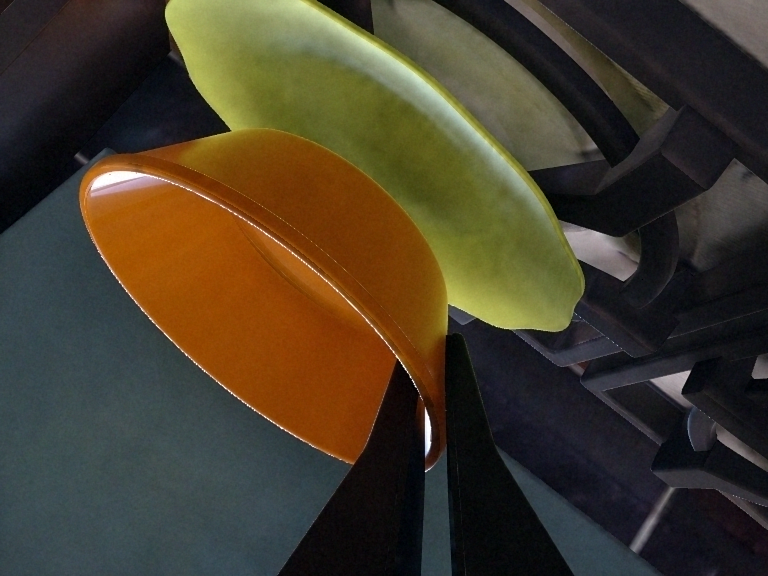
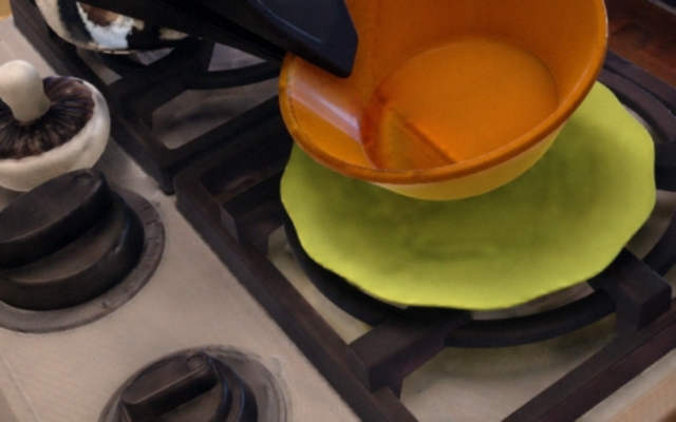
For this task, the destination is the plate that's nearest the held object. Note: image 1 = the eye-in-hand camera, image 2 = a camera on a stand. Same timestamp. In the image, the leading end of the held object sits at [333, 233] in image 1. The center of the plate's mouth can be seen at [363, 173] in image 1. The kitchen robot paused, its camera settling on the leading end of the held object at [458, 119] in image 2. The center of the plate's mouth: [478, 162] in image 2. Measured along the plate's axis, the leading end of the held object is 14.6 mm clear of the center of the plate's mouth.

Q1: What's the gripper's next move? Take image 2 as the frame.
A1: Swing the held object's tail end 8.5 deg right and 6.2 deg away from the camera, pivoting on its leading end. Shift the held object 4.0 mm right and 0.9 mm towards the camera. Then slide it straight in.
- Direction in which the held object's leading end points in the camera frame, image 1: [0.54, -0.72, 0.45]
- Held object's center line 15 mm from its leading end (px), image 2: [445, 78]
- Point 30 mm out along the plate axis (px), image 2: [471, 71]
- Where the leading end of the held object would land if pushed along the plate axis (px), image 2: [462, 161]
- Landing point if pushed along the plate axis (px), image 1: [377, 178]

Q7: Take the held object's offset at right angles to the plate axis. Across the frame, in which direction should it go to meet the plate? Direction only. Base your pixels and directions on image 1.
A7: left

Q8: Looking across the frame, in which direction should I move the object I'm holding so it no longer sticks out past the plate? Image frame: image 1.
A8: To the left.
